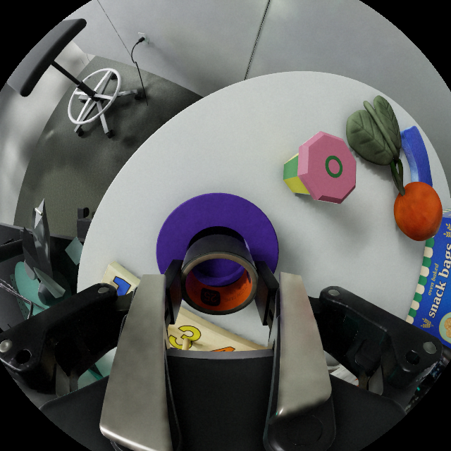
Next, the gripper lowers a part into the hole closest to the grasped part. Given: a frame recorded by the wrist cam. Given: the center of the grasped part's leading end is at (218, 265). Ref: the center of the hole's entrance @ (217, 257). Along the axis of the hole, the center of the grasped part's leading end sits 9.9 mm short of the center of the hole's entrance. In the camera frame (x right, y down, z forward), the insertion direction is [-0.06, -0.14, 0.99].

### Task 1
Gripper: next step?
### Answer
Tilt the part's rear end 8 degrees to the near side, pivoting on its leading end. Shift the part 2.4 mm to the near side. Then guide it straight in.
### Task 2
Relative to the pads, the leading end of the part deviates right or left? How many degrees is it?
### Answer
0 degrees
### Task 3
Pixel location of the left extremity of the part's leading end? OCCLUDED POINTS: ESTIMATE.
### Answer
(184, 266)
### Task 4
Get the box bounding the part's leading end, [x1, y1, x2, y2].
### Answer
[184, 234, 252, 291]
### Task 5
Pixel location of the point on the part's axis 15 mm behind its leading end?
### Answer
(218, 277)
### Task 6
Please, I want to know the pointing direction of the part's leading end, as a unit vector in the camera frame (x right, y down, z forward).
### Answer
[-0.04, -0.29, 0.96]
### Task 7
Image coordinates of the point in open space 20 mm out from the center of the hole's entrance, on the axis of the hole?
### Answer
(218, 267)
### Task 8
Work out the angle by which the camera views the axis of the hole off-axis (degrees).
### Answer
18
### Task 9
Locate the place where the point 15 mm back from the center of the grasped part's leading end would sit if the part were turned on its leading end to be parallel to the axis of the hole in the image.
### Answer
(218, 274)
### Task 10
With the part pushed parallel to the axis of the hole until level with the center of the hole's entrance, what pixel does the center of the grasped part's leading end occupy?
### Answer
(217, 260)
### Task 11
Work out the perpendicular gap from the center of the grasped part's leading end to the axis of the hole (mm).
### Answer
2.4
